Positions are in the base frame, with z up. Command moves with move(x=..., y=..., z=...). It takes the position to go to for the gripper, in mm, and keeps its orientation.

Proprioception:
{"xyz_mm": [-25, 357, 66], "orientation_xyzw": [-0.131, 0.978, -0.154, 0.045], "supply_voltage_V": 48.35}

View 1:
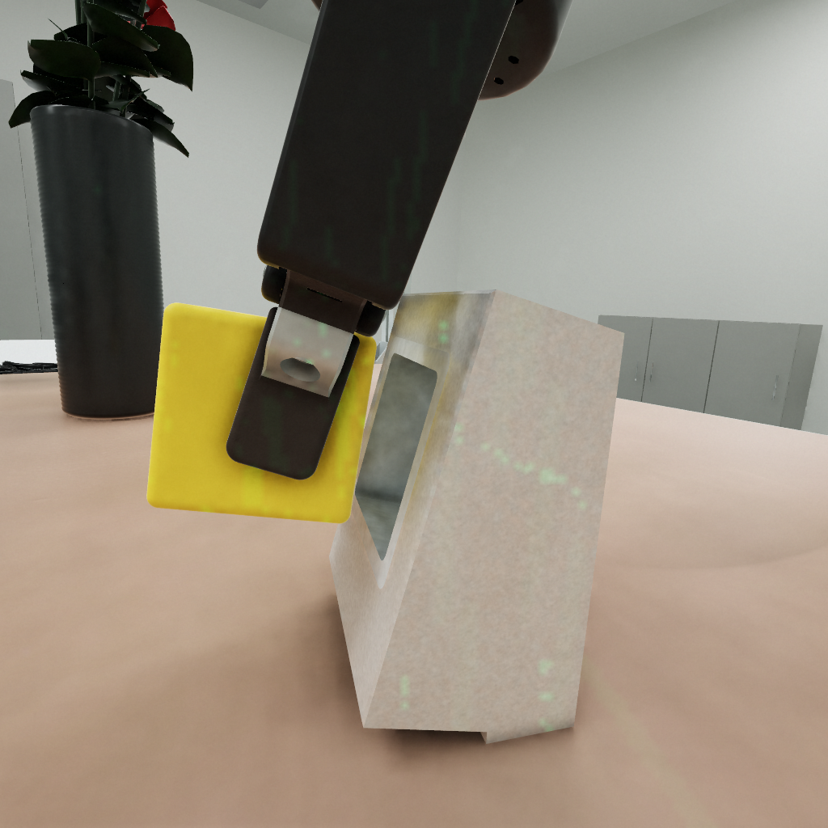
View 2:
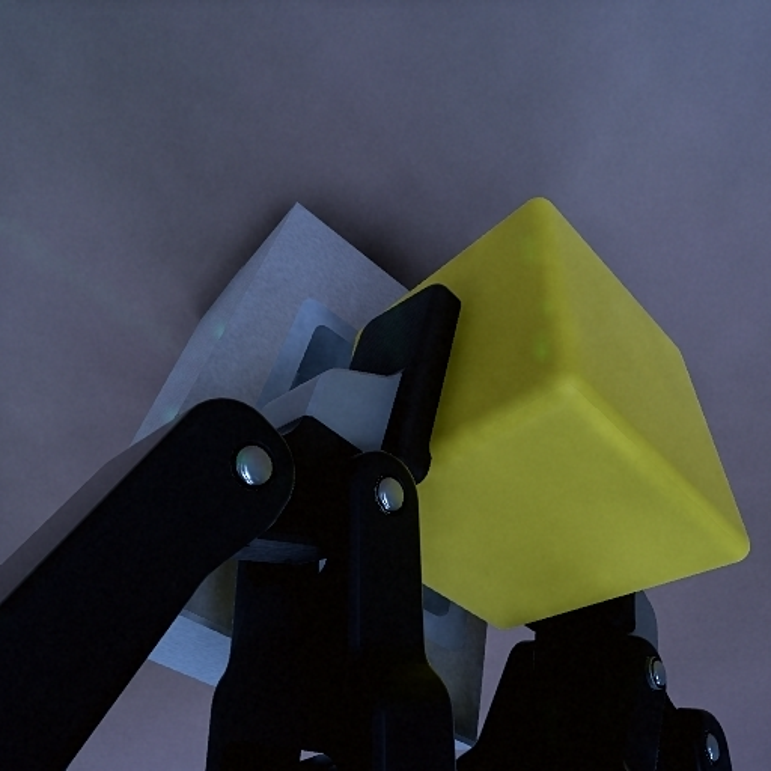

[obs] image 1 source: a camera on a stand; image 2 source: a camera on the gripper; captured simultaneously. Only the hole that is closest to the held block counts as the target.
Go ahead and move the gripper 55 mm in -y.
move(x=-25, y=302, z=66)
